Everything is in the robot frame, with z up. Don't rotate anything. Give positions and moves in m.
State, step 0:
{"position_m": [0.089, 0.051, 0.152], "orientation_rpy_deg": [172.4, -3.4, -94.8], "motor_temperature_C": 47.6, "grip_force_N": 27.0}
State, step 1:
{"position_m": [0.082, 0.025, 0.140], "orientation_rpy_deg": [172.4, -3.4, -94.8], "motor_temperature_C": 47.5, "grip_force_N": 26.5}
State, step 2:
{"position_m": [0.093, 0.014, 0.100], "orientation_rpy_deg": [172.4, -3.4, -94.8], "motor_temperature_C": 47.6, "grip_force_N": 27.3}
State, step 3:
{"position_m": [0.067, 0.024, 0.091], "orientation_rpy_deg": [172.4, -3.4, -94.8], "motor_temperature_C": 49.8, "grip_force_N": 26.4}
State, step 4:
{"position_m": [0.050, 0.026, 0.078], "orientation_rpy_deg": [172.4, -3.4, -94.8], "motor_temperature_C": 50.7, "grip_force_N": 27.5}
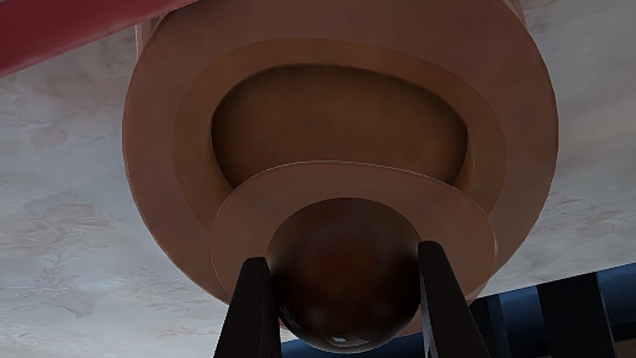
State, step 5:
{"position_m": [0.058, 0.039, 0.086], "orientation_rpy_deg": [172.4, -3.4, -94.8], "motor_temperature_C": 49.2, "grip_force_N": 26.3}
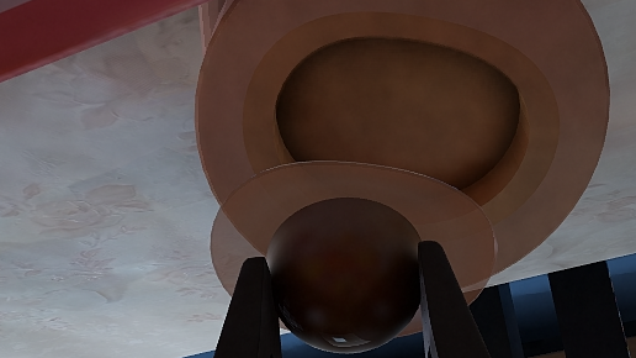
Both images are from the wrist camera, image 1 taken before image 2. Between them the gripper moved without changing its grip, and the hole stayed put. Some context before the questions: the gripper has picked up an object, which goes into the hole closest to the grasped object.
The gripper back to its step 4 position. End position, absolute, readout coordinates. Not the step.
[0.050, 0.026, 0.078]
